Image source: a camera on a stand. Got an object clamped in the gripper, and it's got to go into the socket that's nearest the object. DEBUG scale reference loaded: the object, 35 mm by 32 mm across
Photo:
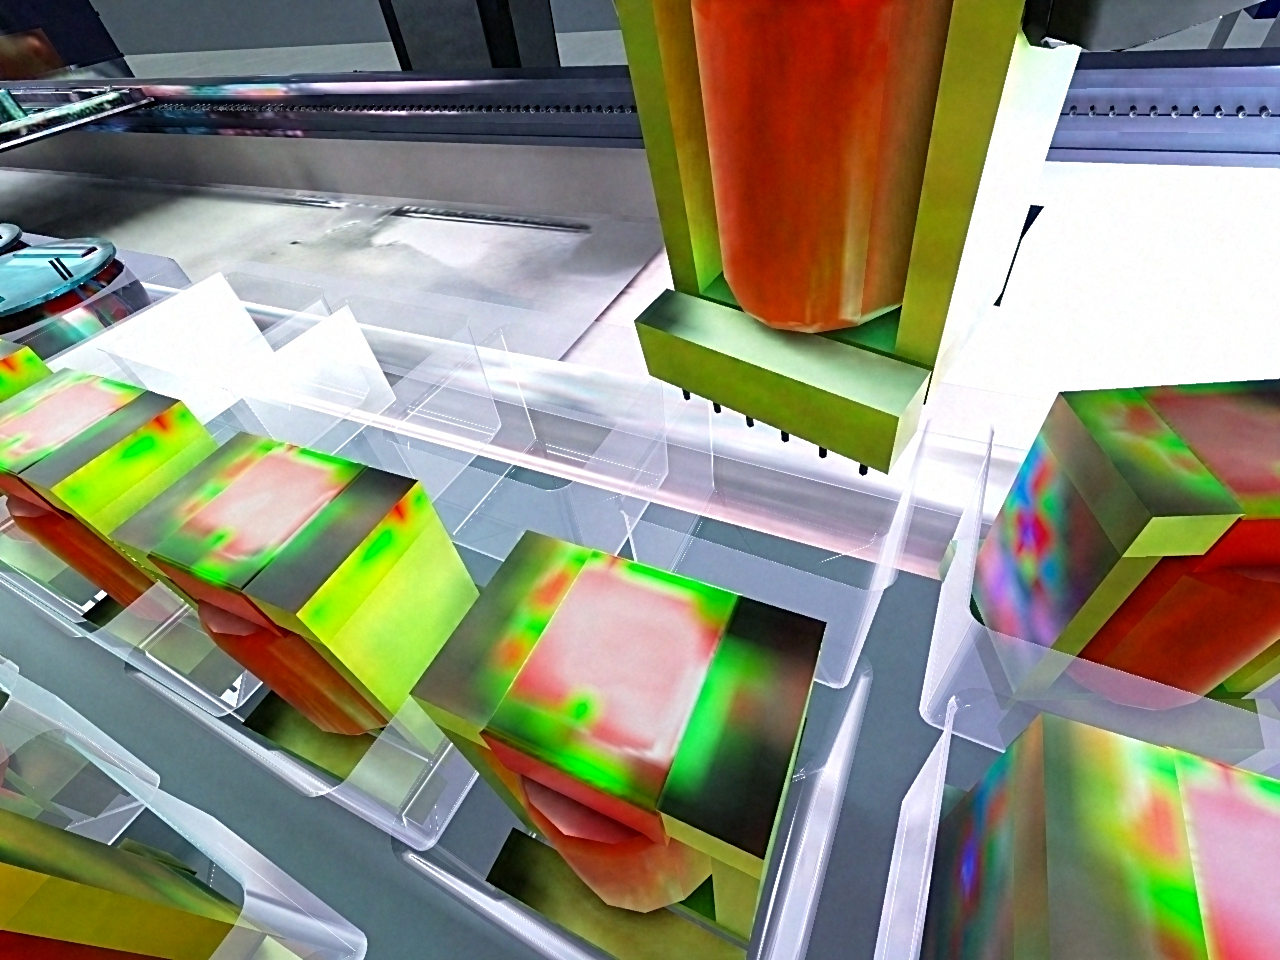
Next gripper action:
Swing the object's top 4° right and 10° to the far side, pivoting on its bottom. Twist it 14° counterclockwise, as seen from its top. Shift the object 5.2 mm left. Then push it straight in.

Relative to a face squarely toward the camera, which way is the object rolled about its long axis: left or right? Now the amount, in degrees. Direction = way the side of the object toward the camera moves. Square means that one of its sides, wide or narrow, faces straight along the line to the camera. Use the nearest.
27° left

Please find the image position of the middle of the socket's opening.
[780, 453]

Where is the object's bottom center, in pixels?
[828, 355]

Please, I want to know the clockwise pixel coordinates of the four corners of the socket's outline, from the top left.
[708, 360], [937, 403], [890, 596], [607, 508]

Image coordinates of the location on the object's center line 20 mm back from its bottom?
[835, 216]

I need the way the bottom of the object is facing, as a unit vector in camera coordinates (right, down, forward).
[0.22, 0.58, 0.79]

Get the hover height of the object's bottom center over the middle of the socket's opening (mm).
18.3

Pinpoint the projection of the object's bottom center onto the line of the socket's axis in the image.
[788, 354]

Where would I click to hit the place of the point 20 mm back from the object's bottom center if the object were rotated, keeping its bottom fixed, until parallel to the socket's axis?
[850, 201]

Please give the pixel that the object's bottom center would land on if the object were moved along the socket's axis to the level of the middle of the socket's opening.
[814, 455]
